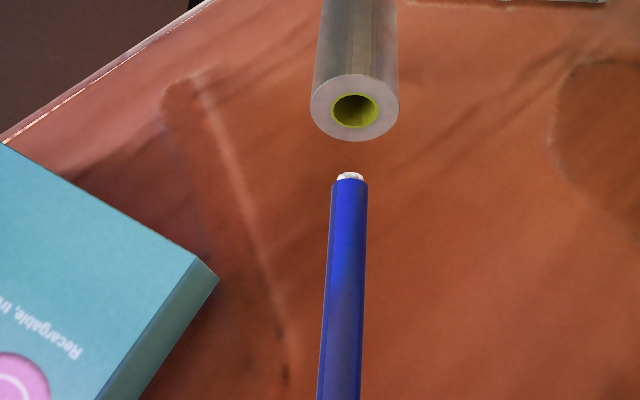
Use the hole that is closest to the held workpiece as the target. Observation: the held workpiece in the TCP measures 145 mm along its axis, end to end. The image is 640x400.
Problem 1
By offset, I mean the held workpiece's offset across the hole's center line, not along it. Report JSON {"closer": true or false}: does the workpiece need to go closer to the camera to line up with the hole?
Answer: {"closer": false}
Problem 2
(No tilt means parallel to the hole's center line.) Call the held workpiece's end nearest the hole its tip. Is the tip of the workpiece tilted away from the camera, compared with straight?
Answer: No
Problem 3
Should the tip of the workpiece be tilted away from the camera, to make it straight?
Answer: Yes
